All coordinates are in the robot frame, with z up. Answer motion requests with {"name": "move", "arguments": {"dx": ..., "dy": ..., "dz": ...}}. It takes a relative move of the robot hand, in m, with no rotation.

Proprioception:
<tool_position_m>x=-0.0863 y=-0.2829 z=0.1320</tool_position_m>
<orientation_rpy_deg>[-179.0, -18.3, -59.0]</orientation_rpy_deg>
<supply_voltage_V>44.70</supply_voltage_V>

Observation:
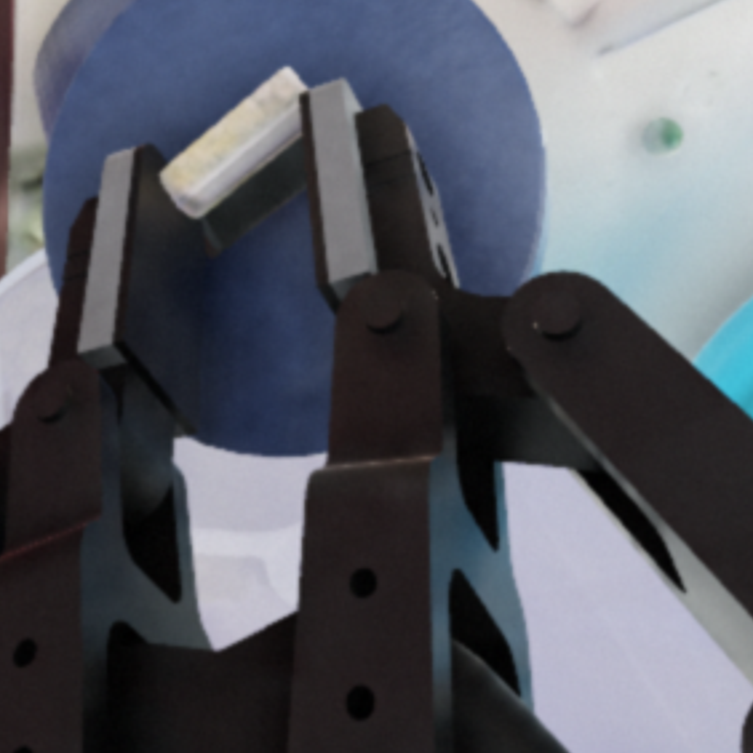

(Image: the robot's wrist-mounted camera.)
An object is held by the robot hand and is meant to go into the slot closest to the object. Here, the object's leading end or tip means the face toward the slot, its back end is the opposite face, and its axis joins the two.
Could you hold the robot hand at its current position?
{"name": "move", "arguments": {"dx": 0.0000, "dy": 0.0000, "dz": 0.0000}}
